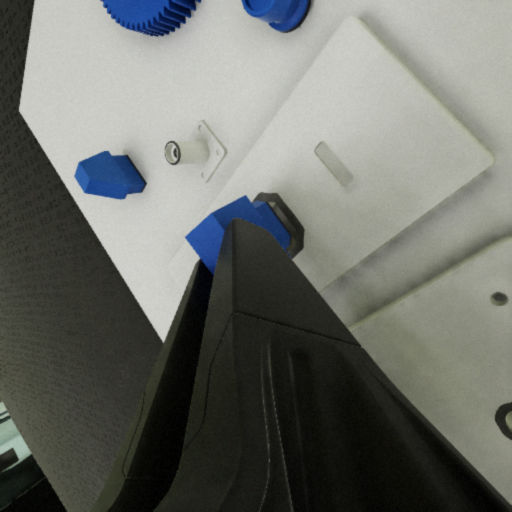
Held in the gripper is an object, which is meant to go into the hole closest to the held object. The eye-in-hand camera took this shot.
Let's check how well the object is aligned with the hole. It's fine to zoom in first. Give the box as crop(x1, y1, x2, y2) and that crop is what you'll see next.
crop(240, 170, 350, 280)
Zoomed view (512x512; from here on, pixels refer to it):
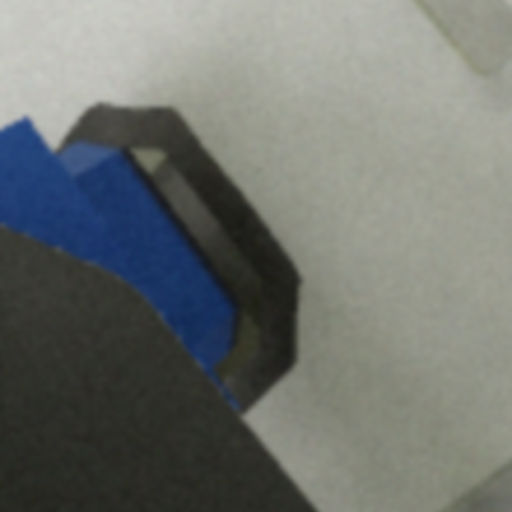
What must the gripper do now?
Swing the object's back end 10.5 deg toward the top of the picture and 4.3 deg further from the camera, pivoting on its leading end. Move the object 0.8 mm toward the bottom of the picture and 3.4 mm further from the camera. Then slide it straight in.
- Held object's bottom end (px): [143, 254]
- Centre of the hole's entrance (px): [169, 258]
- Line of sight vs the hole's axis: 35.6 deg
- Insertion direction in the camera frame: [0.60, -0.25, 0.76]
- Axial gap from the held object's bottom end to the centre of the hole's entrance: 7.5 mm
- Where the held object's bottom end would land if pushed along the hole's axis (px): [204, 235]
